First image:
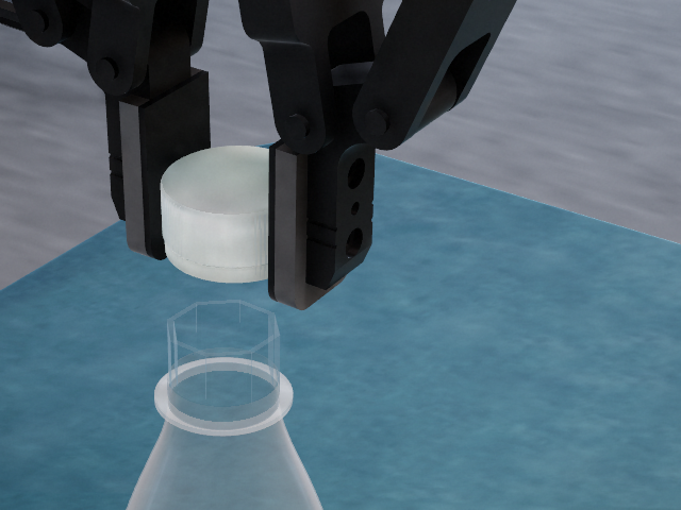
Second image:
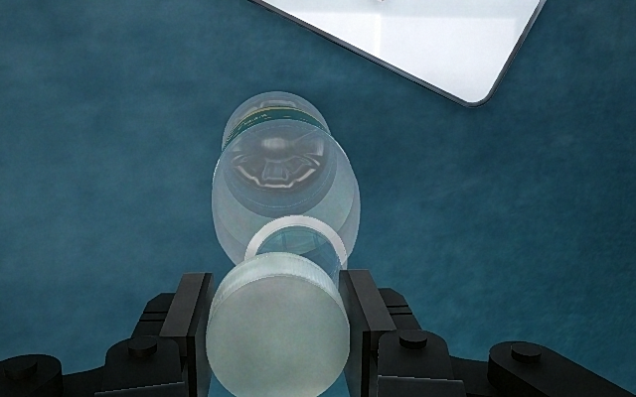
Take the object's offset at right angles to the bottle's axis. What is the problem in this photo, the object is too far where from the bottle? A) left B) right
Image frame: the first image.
B
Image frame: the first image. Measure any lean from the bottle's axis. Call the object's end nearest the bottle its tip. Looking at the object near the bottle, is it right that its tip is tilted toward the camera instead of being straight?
No
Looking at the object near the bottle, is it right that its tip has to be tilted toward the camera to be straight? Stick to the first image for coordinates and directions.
Yes
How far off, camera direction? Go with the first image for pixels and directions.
7 mm too close to the camera.
